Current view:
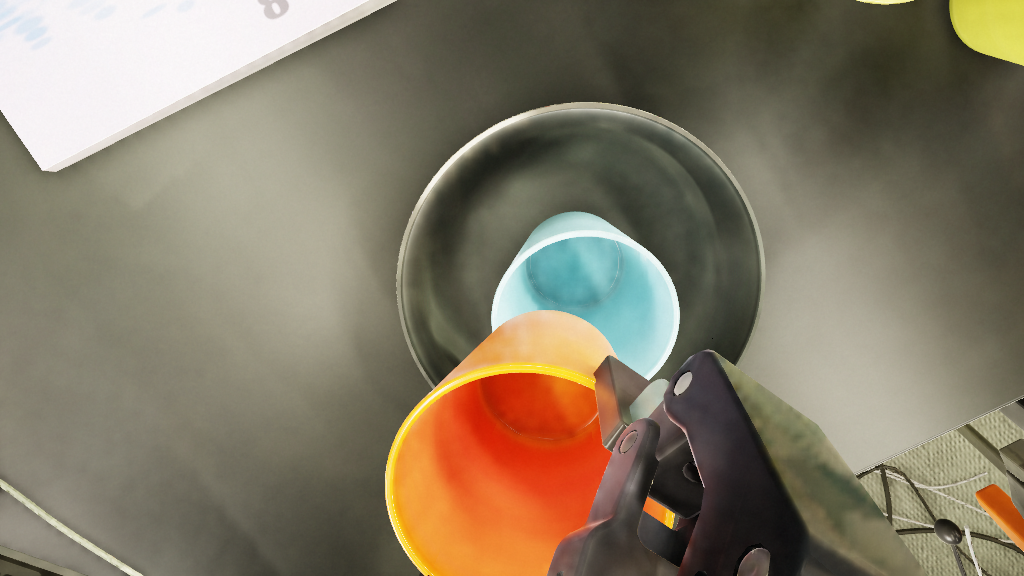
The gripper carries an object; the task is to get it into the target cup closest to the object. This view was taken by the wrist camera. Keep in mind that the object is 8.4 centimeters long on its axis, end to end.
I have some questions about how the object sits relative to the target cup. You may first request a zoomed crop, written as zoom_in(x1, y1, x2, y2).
zoom_in(250, 46, 780, 576)
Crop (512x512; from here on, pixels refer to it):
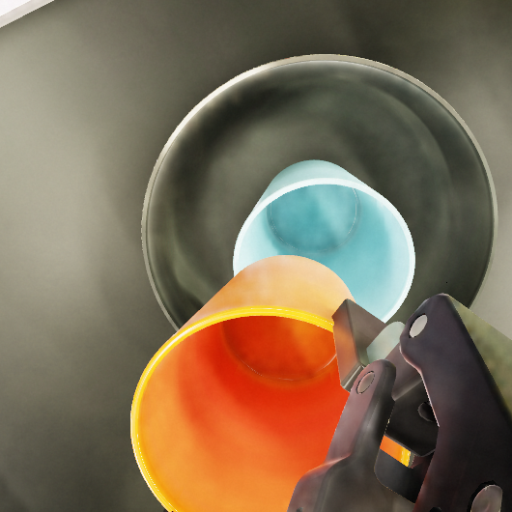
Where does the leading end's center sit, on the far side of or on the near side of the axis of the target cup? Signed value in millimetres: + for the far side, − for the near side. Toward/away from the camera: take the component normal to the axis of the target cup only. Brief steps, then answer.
Leading end at (287, 320), target cup at (323, 266)
Gap along the axis ≈ 30.4 mm
Pushed straight in, it lands at (285, 288)
Its miss has a component of 18.1 px to the far side
Scale that way ≈ 2.12 px/mm
Offset = 18.1 / 2.12 = 8.5 mm
=> 8.5
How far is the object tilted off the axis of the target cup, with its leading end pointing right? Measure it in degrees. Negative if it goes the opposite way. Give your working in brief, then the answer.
Leading end at (287, 320)
50 mm back along its center line: (277, 380)
If it were straight, that would be at (290, 390)
The difference has a component of 11.9 px left
At about 3.09 px/mm, that's 11.9 / 3.09 = 3.9 mm
Its tail end leans asin(3.9 / 50) = 4° that way, so its leading end points right
=> 4
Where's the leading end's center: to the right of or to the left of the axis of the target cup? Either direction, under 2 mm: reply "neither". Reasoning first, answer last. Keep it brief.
Leading end at (287, 320), target cup at (323, 266)
Gap along the axis ≈ 30.4 mm
Pushed straight in, it lands at (285, 288)
Its miss has a component of 40.0 px left
Scale that way ≈ 2.31 px/mm
Offset = 40.0 / 2.31 = 17.3 mm
=> left
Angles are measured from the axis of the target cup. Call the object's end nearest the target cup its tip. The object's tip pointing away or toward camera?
away
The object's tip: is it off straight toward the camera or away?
Away, by 4°.
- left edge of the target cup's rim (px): (239, 275)
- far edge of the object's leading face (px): (294, 382)
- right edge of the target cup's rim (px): (409, 256)
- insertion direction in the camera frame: [0.03, -0.33, 0.94]
